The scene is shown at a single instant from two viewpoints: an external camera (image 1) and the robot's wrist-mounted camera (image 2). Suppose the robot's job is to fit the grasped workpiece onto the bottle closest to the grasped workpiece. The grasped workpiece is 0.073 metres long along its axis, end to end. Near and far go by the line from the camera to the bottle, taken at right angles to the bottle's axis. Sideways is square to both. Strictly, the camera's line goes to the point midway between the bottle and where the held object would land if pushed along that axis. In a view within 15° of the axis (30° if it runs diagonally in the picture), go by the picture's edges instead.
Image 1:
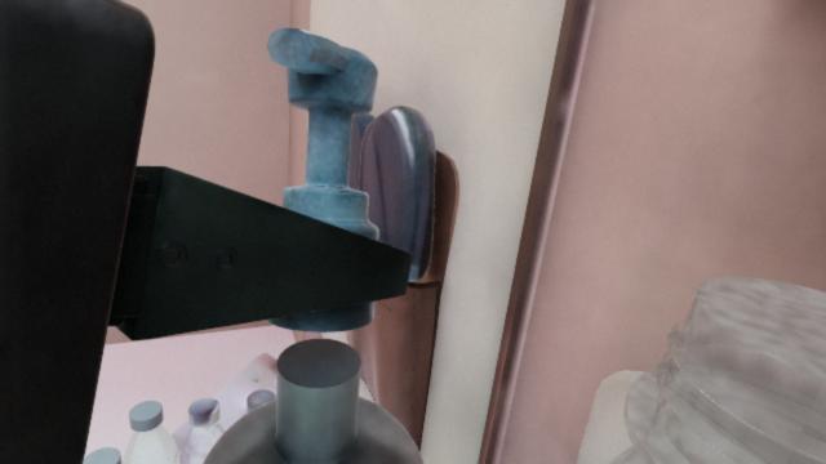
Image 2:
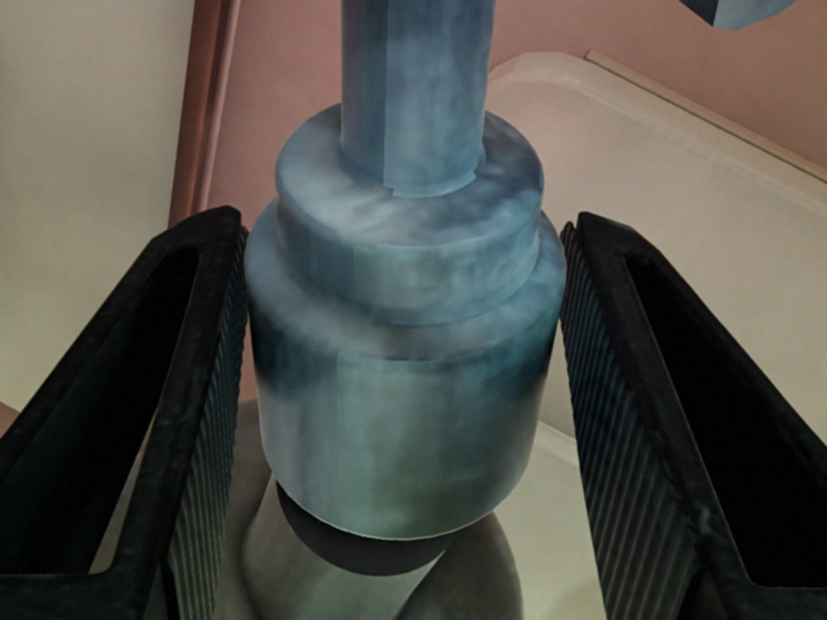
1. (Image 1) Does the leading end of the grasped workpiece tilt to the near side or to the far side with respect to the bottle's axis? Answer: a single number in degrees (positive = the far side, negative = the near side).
-17
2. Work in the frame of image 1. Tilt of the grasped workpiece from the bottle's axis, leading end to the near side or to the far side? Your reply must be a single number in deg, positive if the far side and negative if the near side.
-17
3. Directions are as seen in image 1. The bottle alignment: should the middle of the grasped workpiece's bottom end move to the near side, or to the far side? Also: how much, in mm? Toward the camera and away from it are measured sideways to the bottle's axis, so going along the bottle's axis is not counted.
Near side, 0.5 mm
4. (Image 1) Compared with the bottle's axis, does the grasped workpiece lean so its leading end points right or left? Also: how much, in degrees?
Left, 1 deg
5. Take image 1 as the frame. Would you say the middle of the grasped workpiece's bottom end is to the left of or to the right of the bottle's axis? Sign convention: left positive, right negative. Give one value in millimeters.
+0.3
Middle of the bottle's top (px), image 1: [319, 361]
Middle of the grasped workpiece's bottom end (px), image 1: [320, 318]
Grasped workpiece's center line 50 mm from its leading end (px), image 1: [329, 136]
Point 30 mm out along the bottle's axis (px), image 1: [323, 265]
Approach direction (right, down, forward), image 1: [-0.10, 0.93, 0.35]
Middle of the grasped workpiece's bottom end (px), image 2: [397, 426]
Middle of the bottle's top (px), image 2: [373, 481]
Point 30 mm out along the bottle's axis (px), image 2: [446, 350]
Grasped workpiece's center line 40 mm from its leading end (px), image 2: [412, 115]
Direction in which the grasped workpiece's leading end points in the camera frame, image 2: [-0.04, 0.72, 0.70]
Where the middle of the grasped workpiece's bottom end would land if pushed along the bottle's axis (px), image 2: [368, 479]
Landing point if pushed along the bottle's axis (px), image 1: [318, 360]
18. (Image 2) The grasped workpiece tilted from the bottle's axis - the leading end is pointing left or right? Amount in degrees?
Right, 16 deg
